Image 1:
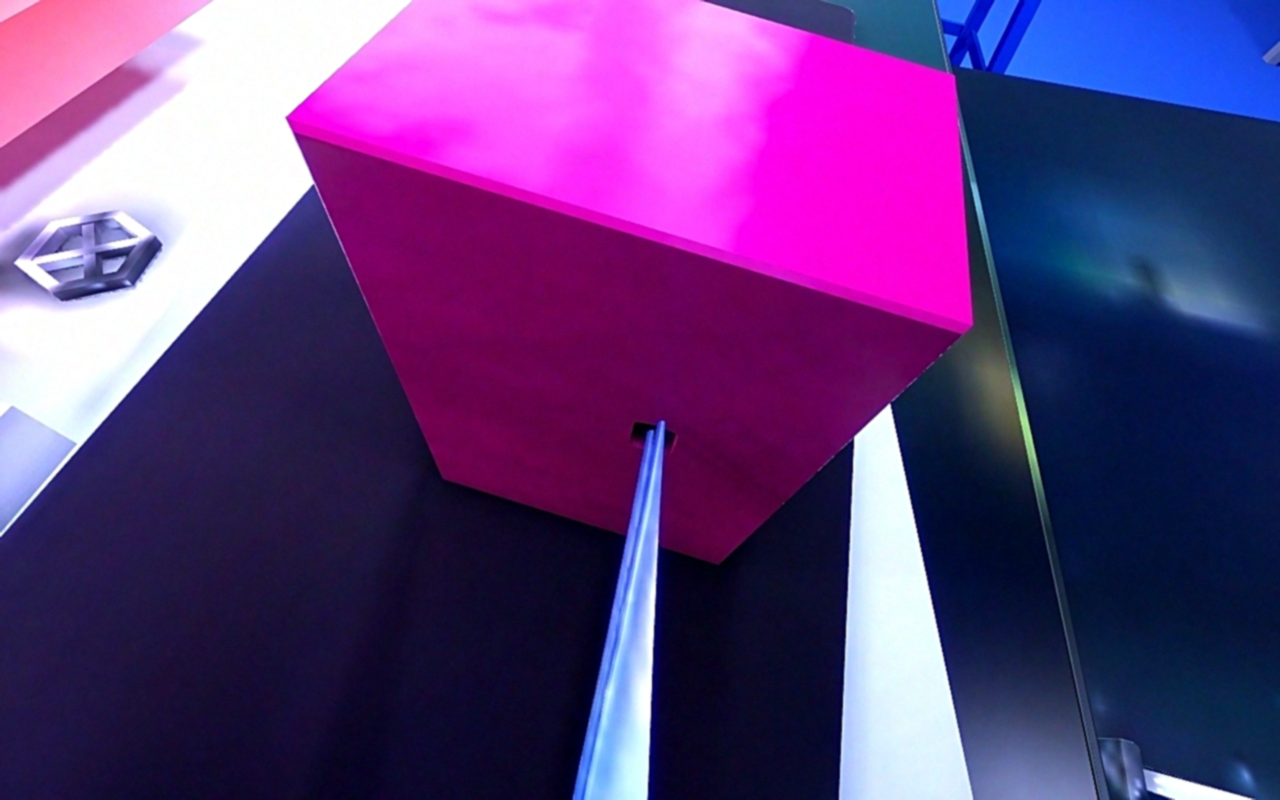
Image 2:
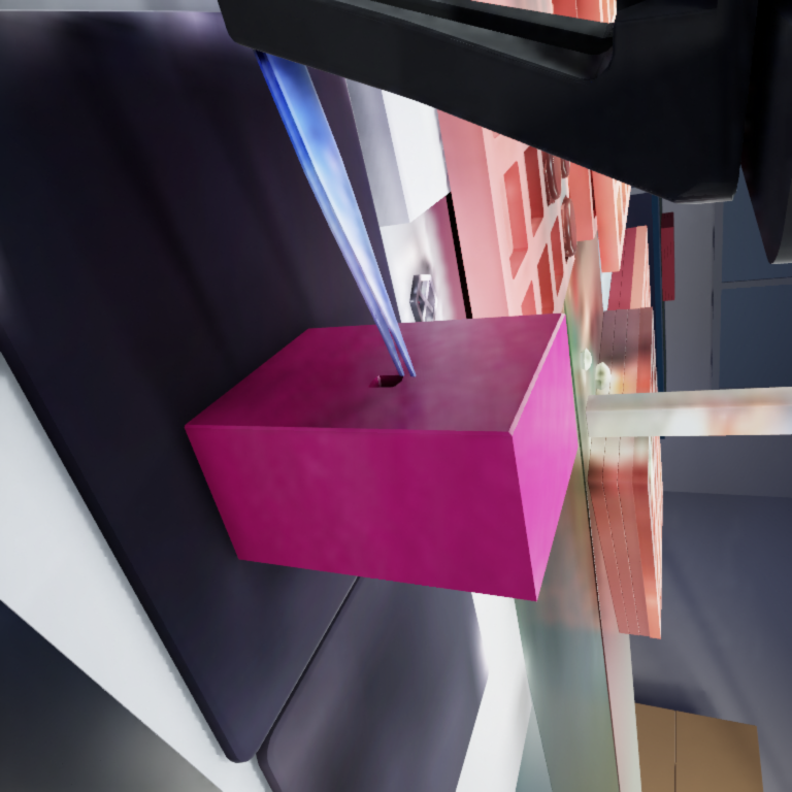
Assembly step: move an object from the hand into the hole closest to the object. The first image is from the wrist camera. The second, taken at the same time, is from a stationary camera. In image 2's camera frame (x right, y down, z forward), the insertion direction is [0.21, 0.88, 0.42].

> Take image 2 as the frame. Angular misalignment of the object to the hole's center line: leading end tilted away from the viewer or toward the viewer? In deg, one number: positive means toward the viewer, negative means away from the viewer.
-5
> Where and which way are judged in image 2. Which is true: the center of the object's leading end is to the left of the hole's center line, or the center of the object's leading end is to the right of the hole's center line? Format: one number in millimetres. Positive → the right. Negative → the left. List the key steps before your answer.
Leading end at (407, 375), hole at (386, 381)
Gap along the axis ≈ 1.2 mm
Pushed straight in, it lands at (409, 380)
Its miss has a component of 21.9 px to the right
Scale that way ≈ 4.4 px/mm
Offset = 21.9 / 4.4 = 5.0 mm
Final answer: 5.0
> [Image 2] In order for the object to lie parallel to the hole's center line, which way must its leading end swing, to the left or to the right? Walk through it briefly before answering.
Leading end at (407, 375)
50 mm back along its center line: (319, 153)
If it were straight, that would be at (355, 140)
The difference has a component of 37.5 px to the left
At about 5.35 px/mm, that's 37.5 / 5.35 = 7.0 mm
Its tail end leans asin(7.0 / 50) = 8° that way, so its leading end points to the right
Final answer: left
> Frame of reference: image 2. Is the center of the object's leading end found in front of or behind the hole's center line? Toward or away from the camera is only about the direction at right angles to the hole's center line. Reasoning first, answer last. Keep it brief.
Image 2: leading end at (407, 375), hole at (386, 381)
Image 1: leading end at (656, 427), hole at (653, 439)
Let g be the gap along the axis, d the offset away from image 2's camera, and s the offset to the right in image 2
s ≈ 5.0 mm
In image 2 it looks 0.1 mm out along the axis: 0.92 g + 0.4 d - 0.01 s = 0.1
In image 1 it looks 0.0 mm across the axis (right is positive): -0.9 d - 0.44 s = 0.0
Solving: g = 1.2 mm, d = -2.4 mm
Final answer: in front
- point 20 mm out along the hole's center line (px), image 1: (610, 586)
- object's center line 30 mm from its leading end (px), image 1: (622, 699)
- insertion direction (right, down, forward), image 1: [0.26, -0.81, 0.52]
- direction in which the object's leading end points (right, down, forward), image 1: [0.13, -0.89, 0.45]
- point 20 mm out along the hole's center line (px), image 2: (366, 298)
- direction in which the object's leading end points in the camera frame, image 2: [0.33, 0.80, 0.50]
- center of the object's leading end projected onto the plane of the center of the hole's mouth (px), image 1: (658, 419)
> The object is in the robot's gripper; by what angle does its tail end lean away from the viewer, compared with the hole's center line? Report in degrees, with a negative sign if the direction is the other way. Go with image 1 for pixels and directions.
5
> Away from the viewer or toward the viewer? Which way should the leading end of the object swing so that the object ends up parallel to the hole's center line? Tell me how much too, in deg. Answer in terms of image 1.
away, 5°
